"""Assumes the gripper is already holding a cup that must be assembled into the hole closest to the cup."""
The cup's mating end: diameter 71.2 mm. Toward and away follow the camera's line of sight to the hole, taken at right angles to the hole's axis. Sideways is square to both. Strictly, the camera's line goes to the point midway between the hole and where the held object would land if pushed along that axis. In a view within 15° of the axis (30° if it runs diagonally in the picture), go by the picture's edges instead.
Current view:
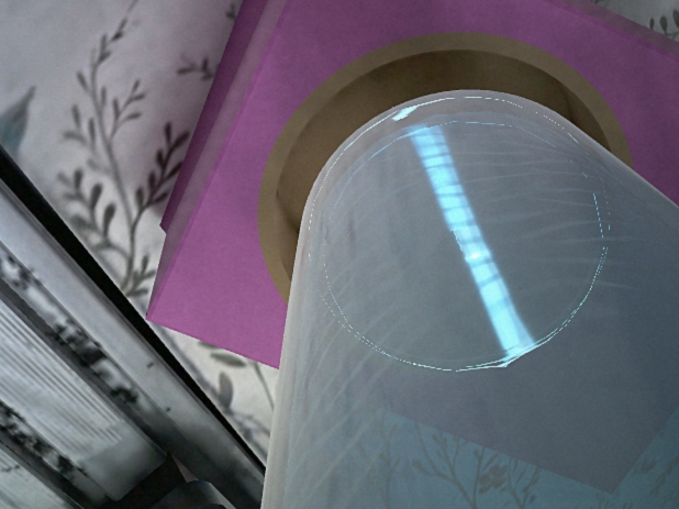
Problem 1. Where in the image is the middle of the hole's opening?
x=444, y=216

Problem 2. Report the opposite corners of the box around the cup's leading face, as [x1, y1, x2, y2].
[300, 88, 618, 373]

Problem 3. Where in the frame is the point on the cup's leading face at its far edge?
x=507, y=364

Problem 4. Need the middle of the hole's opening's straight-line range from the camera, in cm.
20.3 cm

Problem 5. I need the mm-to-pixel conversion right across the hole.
4.7

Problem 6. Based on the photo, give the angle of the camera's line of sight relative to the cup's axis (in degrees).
27°

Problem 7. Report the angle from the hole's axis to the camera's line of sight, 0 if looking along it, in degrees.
27°

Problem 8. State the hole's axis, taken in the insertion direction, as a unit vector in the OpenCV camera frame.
[0.02, -0.40, 0.92]

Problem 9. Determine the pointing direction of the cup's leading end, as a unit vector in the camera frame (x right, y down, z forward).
[0.03, -0.38, 0.92]

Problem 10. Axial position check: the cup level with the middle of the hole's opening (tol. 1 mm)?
No

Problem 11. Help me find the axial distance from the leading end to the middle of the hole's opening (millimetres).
5.4 mm

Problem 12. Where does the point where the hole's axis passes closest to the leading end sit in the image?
x=448, y=227

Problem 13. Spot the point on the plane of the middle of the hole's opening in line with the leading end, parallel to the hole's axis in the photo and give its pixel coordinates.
x=452, y=229

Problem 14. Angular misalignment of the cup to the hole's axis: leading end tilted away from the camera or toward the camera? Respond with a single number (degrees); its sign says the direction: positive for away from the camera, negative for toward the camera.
+1

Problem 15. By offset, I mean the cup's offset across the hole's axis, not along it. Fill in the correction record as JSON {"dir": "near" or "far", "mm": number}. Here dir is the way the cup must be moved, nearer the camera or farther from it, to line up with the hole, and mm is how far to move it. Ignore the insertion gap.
{"dir": "near", "mm": 3.6}

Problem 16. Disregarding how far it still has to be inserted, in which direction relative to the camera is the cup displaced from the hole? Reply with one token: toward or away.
away

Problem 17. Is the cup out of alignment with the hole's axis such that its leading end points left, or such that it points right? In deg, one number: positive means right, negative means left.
0

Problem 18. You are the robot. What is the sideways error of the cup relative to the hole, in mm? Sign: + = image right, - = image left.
+0.6 mm

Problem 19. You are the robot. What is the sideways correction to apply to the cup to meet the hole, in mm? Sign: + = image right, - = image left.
-0.6 mm
